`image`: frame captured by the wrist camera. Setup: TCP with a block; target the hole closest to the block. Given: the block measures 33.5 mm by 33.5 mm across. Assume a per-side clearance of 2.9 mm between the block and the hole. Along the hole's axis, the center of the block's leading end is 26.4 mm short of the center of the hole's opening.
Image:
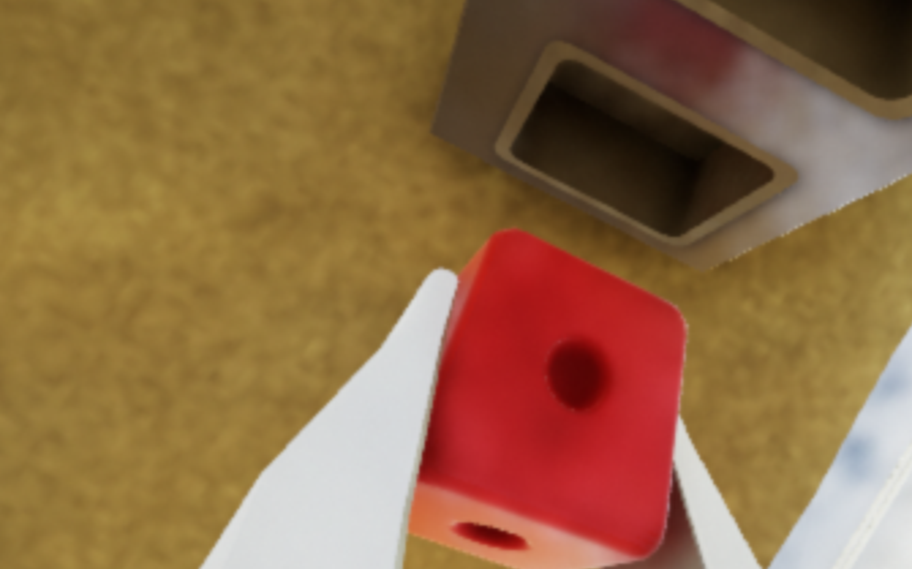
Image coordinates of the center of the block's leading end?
[556, 303]
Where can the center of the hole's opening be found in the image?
[628, 162]
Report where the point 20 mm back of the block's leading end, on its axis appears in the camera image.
[520, 427]
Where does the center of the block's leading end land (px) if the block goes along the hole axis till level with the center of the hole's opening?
[609, 173]
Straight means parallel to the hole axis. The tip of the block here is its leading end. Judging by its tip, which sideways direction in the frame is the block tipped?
Left
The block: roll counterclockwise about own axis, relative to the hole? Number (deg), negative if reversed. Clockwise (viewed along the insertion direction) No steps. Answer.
-5
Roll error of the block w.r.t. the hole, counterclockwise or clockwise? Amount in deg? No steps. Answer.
5° clockwise
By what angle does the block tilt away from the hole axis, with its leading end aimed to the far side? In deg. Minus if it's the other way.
+13
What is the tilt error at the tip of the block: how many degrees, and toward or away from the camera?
13° away from the camera
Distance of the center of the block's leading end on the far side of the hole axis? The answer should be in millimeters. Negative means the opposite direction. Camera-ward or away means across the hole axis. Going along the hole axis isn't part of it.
+6
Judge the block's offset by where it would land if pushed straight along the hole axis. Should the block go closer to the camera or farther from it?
Closer
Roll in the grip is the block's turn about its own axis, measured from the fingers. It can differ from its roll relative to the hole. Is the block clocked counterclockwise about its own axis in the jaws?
yes
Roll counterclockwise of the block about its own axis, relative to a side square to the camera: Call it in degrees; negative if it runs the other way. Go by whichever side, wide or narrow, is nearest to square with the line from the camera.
-19
